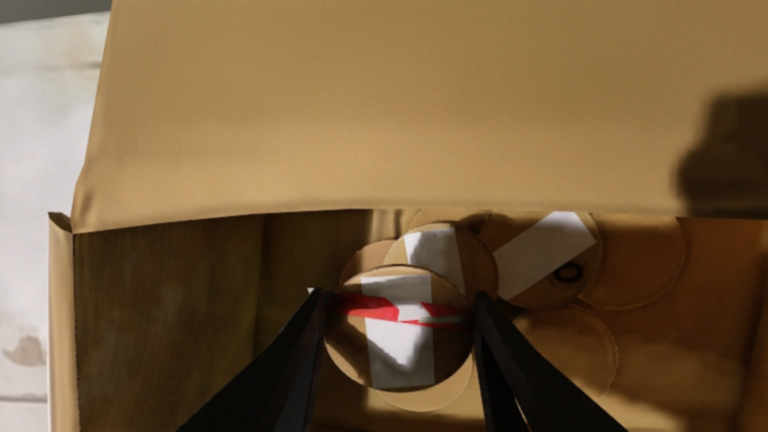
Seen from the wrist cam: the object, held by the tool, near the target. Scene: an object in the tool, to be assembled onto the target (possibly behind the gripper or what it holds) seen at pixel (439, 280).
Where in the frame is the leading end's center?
(398, 331)

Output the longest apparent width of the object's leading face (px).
150 px

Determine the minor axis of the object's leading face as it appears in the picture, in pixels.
124 px

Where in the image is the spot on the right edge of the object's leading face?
(474, 333)

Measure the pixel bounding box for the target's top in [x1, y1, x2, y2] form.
[381, 222, 500, 336]

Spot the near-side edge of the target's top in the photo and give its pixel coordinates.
(442, 222)

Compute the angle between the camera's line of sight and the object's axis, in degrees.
38 degrees

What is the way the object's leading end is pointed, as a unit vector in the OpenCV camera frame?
[0.03, -0.34, 0.94]

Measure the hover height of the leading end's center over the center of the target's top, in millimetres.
41 mm

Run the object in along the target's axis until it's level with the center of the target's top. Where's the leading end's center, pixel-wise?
(405, 294)

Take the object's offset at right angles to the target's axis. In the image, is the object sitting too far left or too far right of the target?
Left

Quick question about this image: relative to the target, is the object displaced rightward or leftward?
It's displaced leftward.

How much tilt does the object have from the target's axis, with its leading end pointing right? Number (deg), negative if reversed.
-6

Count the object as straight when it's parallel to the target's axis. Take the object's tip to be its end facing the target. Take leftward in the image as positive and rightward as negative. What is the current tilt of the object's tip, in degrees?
6°

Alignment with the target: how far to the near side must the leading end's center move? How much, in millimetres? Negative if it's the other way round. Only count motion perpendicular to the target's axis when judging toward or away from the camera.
+8

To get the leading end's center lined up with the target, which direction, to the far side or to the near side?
Near side

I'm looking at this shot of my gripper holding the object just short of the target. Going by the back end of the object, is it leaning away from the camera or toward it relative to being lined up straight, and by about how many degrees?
Away from the camera, 13°

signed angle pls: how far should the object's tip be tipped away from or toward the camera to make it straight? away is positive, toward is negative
+13°
